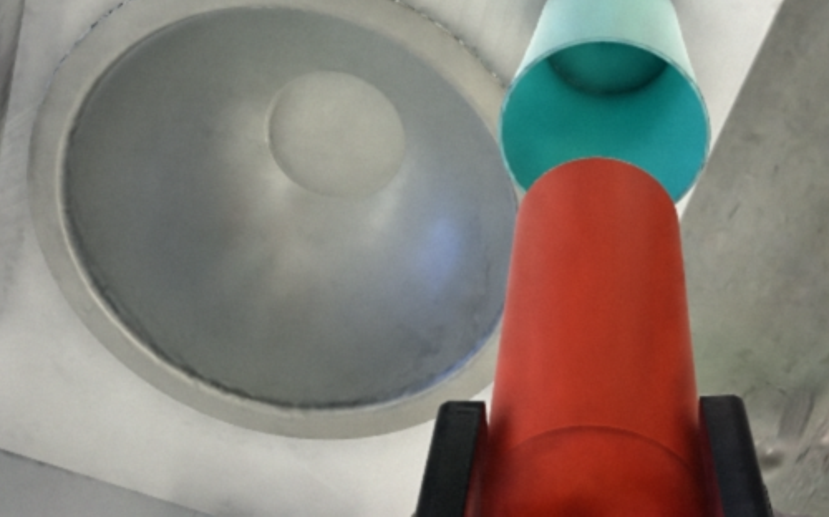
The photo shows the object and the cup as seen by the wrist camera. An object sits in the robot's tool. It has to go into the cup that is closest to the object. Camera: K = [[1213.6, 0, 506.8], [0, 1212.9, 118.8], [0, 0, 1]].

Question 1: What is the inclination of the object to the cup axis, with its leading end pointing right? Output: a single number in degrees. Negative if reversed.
-1
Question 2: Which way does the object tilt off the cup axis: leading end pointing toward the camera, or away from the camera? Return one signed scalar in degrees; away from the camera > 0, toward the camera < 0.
-2
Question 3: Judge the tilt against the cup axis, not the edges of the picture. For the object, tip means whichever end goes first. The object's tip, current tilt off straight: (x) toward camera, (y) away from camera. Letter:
x
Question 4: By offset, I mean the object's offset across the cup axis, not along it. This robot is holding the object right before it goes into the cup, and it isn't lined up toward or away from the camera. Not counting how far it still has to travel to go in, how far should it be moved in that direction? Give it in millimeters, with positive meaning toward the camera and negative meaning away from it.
+7.2 mm
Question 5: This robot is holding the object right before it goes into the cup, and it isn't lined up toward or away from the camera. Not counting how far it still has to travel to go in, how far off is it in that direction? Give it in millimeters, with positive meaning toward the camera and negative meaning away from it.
-7.2 mm
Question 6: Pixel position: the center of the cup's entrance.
[603, 136]
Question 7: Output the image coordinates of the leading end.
[597, 225]
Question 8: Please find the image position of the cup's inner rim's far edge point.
[598, 225]
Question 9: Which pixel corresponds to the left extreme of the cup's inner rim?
[501, 131]
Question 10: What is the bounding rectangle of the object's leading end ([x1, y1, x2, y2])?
[517, 154, 678, 291]
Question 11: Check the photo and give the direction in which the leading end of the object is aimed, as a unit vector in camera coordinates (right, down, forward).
[0.07, -0.45, 0.89]
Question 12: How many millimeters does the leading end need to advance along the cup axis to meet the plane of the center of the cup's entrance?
28.1 mm
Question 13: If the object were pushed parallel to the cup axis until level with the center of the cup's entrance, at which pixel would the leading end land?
[600, 164]
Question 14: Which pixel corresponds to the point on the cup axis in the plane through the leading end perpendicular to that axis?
[600, 195]
